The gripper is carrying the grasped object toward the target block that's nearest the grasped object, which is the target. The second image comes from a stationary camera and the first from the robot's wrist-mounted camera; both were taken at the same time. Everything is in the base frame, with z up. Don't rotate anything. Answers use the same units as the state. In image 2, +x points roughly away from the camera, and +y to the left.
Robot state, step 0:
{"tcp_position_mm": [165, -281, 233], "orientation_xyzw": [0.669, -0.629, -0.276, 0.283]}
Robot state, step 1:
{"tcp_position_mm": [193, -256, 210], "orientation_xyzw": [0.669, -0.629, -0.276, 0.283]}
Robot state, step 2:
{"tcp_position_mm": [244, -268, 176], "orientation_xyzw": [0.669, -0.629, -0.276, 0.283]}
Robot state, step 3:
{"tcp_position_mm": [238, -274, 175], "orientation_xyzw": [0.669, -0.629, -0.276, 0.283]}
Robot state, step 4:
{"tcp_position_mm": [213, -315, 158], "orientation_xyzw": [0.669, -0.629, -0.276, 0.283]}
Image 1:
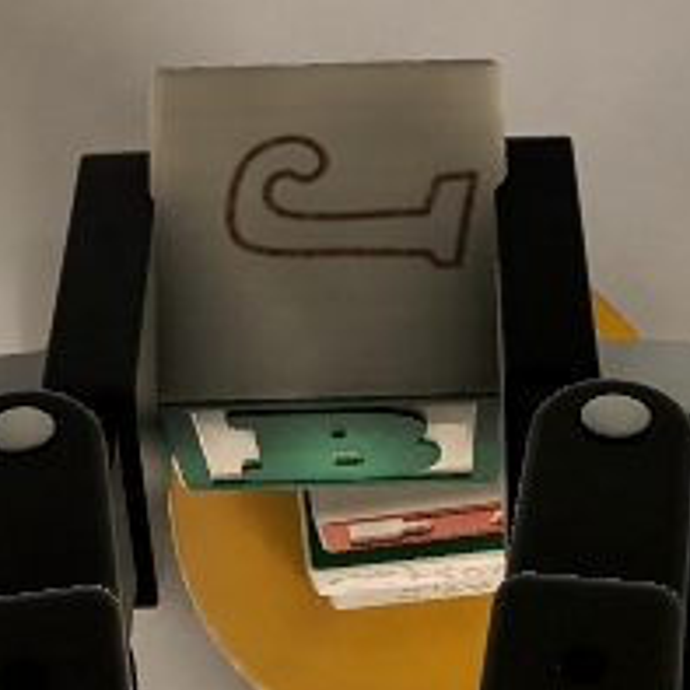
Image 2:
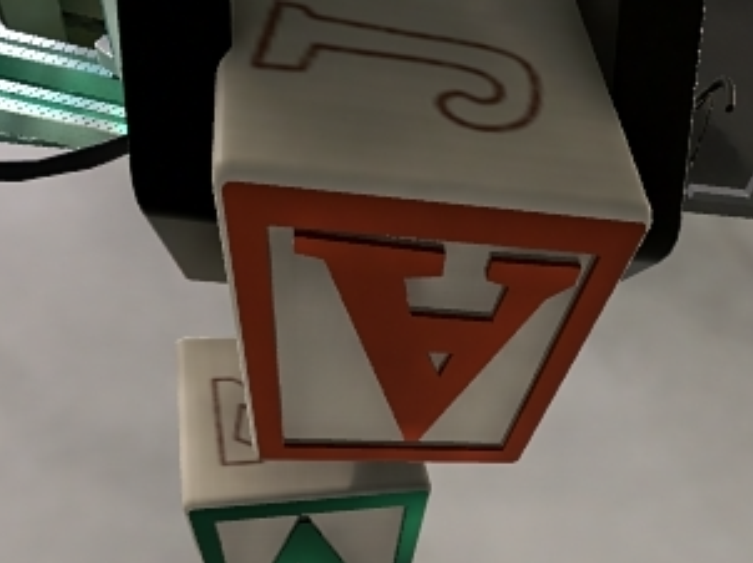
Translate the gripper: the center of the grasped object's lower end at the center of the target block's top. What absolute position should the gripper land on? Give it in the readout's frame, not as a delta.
[213, -305, 150]
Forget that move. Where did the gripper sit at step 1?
[193, -256, 210]
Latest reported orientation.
[0.669, -0.629, -0.276, 0.283]
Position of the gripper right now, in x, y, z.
[213, -315, 158]
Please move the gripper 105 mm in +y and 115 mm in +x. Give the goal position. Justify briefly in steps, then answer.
Now at [213, -315, 158]
Move by [115, 105, 0]
x: 213 + 115 = 328
y: -315 + 105 = -210
z: 158 + 0 = 158
Answer: [328, -210, 158]
